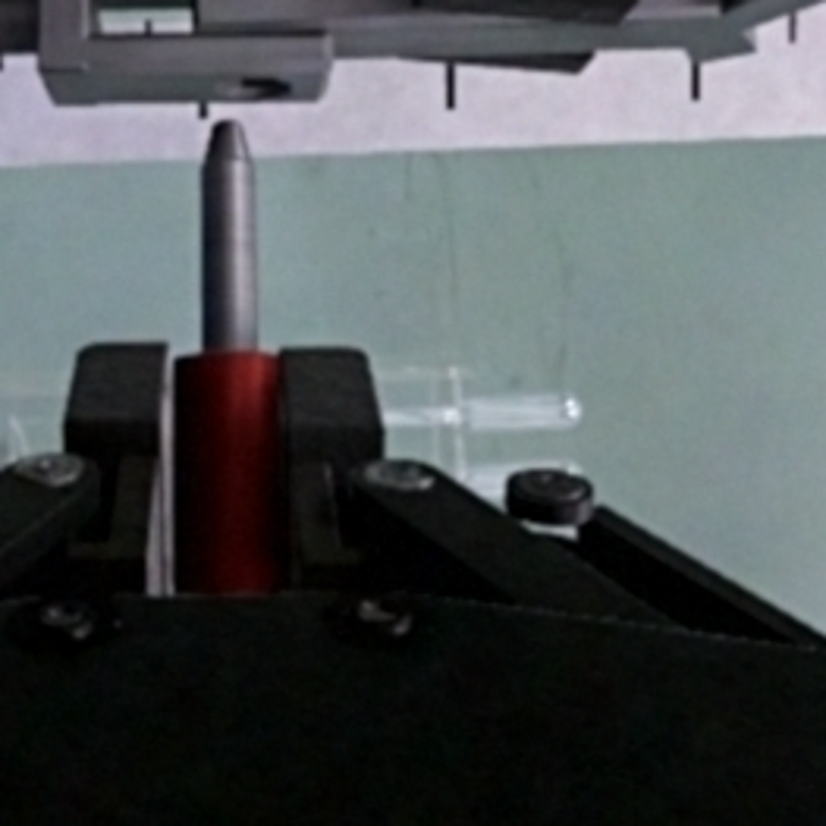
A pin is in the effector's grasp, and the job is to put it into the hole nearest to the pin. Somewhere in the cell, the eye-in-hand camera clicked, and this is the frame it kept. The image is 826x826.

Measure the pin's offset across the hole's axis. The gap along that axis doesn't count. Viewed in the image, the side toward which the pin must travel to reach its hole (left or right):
Right
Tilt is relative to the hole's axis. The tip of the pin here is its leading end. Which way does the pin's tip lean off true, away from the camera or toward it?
Away
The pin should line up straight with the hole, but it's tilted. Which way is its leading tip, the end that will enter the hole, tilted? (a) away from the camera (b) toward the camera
a
